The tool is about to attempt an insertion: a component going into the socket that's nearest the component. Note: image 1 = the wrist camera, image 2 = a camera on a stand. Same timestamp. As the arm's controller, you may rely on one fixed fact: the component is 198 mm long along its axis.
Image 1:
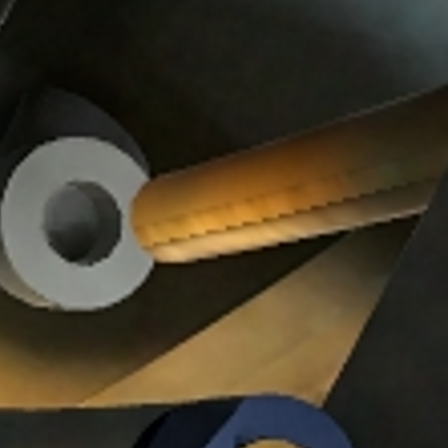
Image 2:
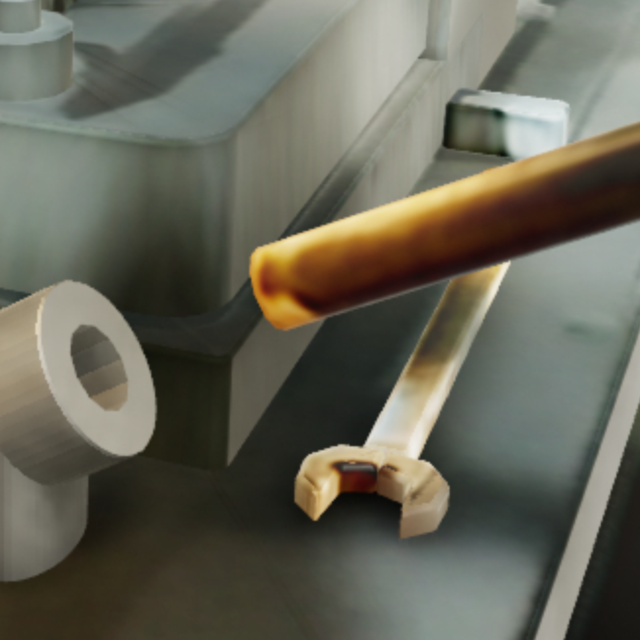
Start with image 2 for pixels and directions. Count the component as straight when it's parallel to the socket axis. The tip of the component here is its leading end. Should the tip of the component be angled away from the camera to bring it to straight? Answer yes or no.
yes
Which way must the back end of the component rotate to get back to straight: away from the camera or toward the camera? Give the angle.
Toward the camera, 2°
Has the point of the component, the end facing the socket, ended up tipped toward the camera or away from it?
Toward the camera
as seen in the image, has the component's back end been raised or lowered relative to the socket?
it's been lowered.
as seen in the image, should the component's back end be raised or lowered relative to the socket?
it should be raised.
